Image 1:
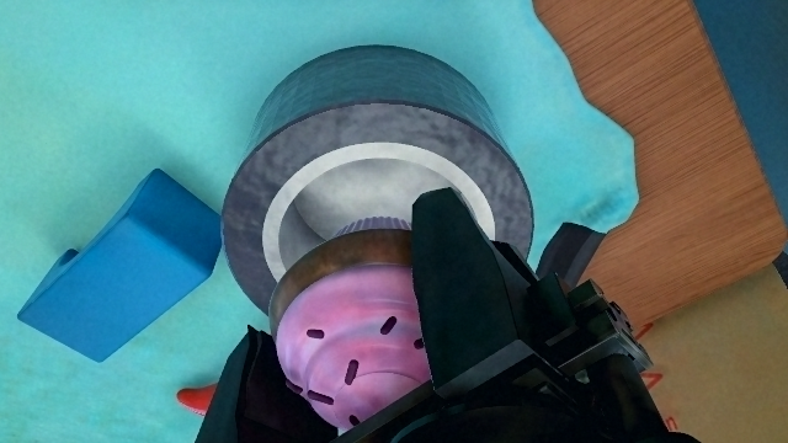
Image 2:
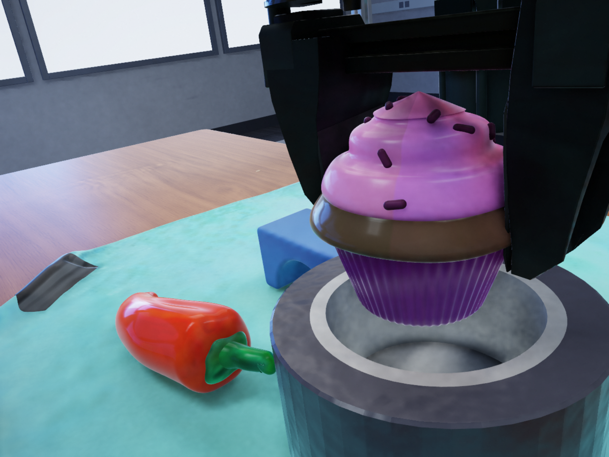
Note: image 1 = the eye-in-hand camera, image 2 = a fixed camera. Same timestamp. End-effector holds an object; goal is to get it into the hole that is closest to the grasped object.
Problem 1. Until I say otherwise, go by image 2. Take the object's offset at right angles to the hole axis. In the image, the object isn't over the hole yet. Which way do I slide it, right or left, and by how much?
Right, 3 mm
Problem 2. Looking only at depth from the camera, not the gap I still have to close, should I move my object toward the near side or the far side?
Toward the far side.
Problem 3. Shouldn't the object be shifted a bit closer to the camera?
No
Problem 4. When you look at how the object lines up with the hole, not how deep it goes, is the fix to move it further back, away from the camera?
Yes
